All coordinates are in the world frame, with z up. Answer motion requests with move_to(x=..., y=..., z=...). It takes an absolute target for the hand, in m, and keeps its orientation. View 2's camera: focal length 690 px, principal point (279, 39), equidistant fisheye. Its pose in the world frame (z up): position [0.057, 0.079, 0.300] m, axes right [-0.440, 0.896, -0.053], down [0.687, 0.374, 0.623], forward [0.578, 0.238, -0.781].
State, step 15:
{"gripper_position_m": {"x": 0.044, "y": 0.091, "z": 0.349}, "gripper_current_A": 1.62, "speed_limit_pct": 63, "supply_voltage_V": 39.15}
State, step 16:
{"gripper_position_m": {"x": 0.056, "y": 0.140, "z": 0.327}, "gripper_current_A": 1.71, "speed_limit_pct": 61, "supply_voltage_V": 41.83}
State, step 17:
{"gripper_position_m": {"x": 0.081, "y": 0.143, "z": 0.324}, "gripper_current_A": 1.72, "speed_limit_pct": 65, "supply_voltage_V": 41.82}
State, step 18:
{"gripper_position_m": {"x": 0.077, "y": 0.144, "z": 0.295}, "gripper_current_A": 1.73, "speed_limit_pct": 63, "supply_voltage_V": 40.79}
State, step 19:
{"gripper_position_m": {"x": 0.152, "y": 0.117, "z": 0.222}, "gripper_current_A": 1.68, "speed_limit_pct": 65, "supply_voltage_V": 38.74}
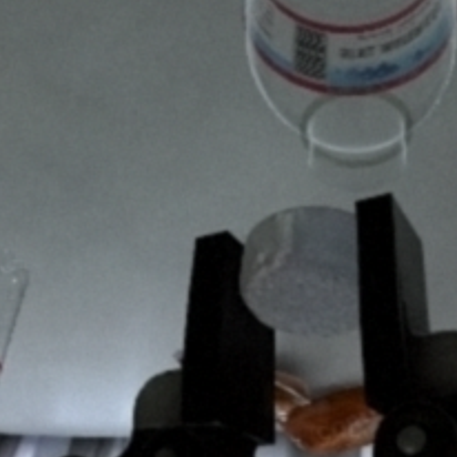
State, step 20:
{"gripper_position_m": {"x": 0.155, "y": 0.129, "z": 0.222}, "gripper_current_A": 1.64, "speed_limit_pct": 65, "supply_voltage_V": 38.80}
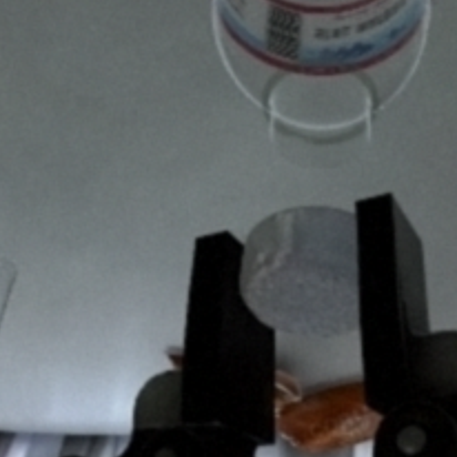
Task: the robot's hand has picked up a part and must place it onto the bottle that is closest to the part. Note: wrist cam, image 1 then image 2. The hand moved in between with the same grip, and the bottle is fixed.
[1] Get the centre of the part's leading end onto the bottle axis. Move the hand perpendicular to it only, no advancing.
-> move_to(x=0.153, y=0.128, z=0.222)
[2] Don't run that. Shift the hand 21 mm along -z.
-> move_to(x=0.155, y=0.129, z=0.201)
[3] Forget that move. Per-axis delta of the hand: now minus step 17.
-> {"x": 0.074, "y": -0.014, "z": -0.102}
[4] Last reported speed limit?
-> 65%
